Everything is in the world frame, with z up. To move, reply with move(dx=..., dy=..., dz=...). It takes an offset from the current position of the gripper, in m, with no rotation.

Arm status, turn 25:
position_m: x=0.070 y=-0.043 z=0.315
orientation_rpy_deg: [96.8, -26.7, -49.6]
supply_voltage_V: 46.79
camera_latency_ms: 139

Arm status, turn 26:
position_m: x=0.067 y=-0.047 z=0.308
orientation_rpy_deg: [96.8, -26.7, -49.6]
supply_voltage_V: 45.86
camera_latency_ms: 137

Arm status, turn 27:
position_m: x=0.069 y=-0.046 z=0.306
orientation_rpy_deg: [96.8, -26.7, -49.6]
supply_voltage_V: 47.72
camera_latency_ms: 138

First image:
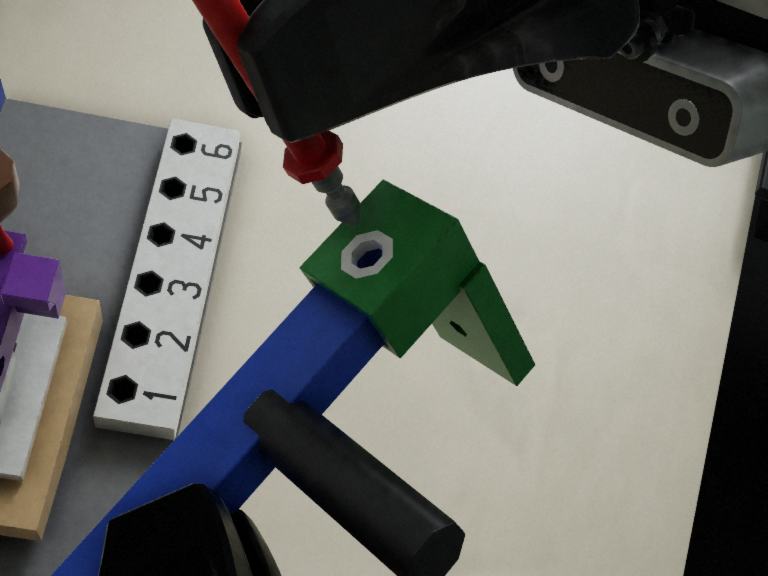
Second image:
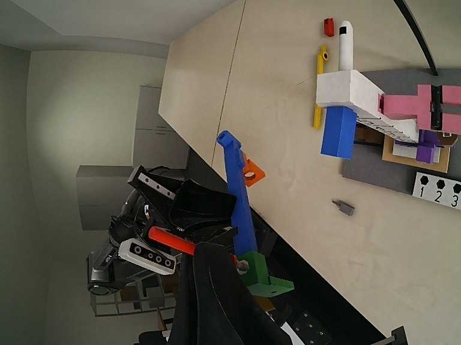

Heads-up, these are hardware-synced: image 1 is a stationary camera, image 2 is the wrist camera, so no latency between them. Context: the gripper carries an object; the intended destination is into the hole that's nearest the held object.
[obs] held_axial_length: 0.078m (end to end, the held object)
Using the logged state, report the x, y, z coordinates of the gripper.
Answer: x=0.069 y=-0.046 z=0.306

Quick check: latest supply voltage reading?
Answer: 47.72 V
